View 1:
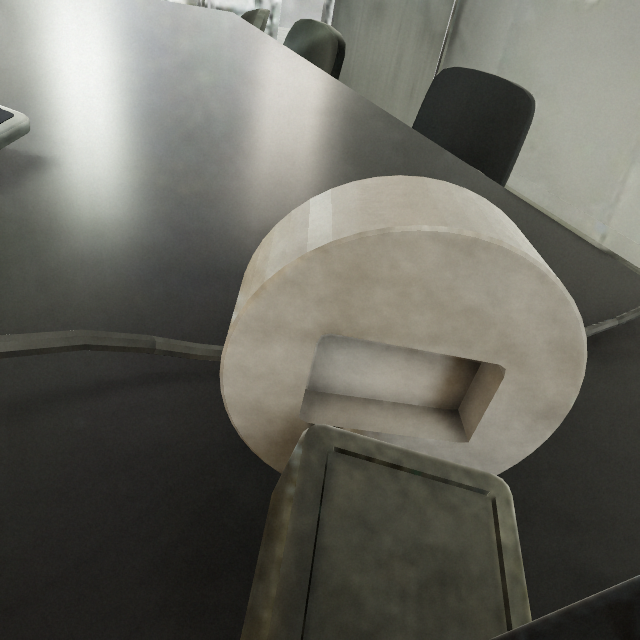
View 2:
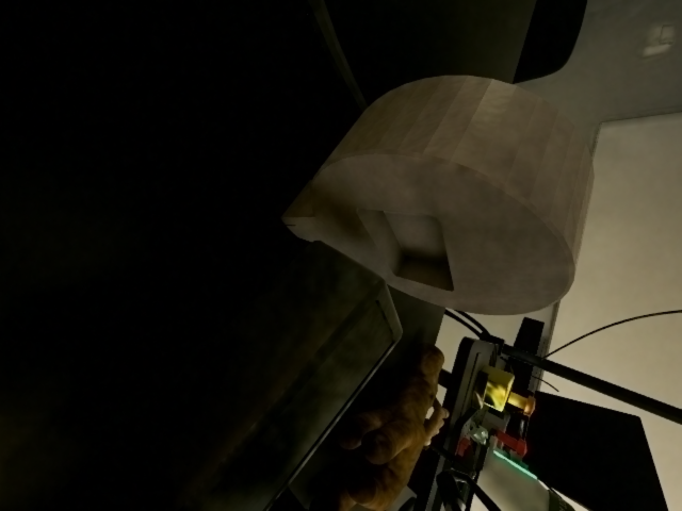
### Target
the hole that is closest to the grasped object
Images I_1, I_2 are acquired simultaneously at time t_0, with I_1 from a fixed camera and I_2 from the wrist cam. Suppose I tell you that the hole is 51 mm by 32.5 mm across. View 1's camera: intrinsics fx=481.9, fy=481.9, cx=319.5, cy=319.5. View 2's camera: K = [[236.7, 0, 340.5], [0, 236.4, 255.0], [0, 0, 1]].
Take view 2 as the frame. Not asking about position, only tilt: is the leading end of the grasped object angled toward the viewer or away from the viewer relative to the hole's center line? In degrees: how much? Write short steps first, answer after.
If it were straight, the grasped object would be seen about 75° from end-on
It's seen about 76° from end-on
Its rear end leans 76 - 75 = 1° away from the viewer, so its leading end points toward the viewer
Answer: Toward, 1 degree
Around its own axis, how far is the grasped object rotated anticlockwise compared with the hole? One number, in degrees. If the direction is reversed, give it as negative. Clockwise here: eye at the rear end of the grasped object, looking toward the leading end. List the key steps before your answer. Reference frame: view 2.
Across its leading end, its midline runs from [340, 272] to [399, 309]
Matched to the hole, that would run from [342, 274] to [398, 307]
So it's rolled about 6° clockwise
Answer: -6
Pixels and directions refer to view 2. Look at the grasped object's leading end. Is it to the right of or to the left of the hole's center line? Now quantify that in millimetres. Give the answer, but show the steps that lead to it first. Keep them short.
Leading end at [366, 288], hole at [409, 254]
Gap along the axis ≈ 21.6 mm
Pushed straight in, it lands at [390, 245]
Its miss has a component of 20.7 px to the left
Scale that way ≈ 2.44 px/mm
Offset = 20.7 / 2.44 = 8.5 mm
Answer: Left, 8.5 mm
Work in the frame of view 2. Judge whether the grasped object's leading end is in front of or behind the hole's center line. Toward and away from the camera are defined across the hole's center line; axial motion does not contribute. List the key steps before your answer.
View 2: leading end at [366, 288], hole at [409, 254]
View 1: leading end at [387, 475], hole at [399, 393]
Let g be the gap along the axis, d the offset away from view 2's camera, and s the offset to the right in view 2
s ≈ -8.5 mm
In view 2 it looks 19.4 mm out along the axis: 0.89 g + 0.46 d + 0.02 s = 19.4
In view 1 it looks -6.4 mm across the axis (right is positive): 0.58 d + 0.81 s = -6.4
Solving: g = 21.6 mm, d = 0.8 mm
Answer: Behind
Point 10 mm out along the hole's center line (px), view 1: [404, 420]
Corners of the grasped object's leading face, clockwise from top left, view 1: [312, 416], [509, 471], [447, 522], [280, 478]
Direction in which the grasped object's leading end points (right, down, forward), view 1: [0.13, -0.68, 0.72]
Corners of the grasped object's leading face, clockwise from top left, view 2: [318, 236], [386, 274], [407, 332], [356, 297]
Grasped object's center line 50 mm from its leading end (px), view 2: [273, 398]
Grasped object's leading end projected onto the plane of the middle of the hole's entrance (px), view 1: [379, 411]
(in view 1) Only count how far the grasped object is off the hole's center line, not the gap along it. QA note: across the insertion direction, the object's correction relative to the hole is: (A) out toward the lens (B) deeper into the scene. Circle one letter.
A
